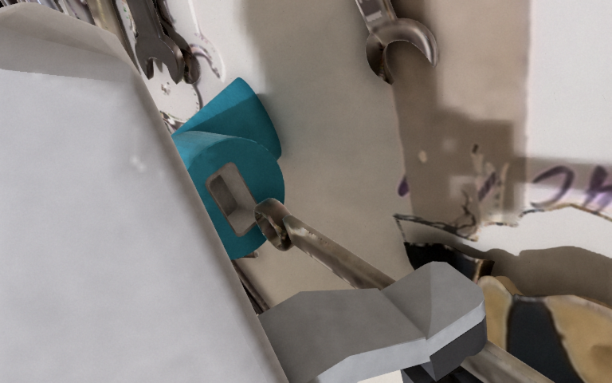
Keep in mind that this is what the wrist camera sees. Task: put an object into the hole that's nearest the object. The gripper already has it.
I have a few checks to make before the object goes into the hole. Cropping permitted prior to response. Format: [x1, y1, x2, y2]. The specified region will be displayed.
[140, 50, 410, 320]
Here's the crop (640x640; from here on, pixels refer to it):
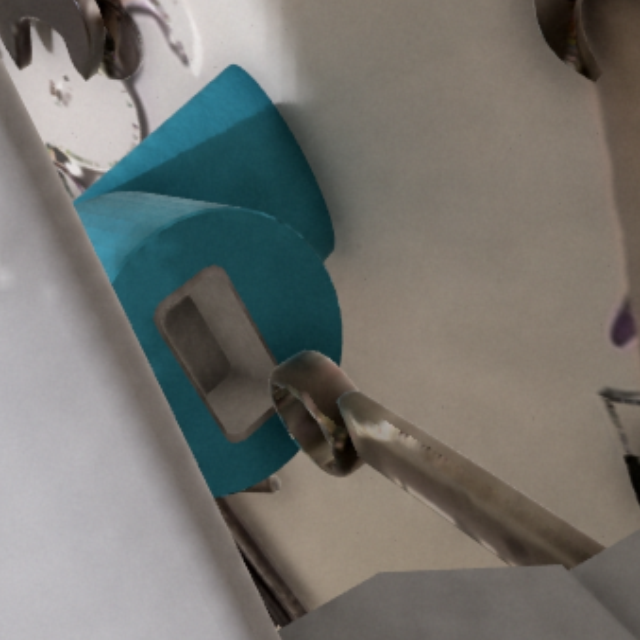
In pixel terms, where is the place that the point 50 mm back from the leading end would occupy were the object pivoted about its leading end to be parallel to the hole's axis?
(486,467)
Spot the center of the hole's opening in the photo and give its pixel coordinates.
(225,356)
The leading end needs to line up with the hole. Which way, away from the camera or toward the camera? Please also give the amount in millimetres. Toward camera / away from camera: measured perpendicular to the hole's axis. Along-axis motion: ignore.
toward, 13.8 mm
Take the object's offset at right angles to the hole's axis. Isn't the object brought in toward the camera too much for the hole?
No
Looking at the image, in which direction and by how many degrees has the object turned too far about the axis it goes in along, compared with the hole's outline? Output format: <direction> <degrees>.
clockwise 4
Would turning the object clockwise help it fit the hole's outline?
No.
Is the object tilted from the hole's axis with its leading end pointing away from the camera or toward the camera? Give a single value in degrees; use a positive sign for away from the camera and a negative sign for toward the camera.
0
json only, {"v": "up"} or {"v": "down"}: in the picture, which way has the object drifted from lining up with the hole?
{"v": "down"}
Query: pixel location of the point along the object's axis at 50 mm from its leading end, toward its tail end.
(467,507)
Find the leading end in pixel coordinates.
(290,393)
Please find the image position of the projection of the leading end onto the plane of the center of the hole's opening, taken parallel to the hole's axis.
(282,390)
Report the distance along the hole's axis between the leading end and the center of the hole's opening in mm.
2.3 mm
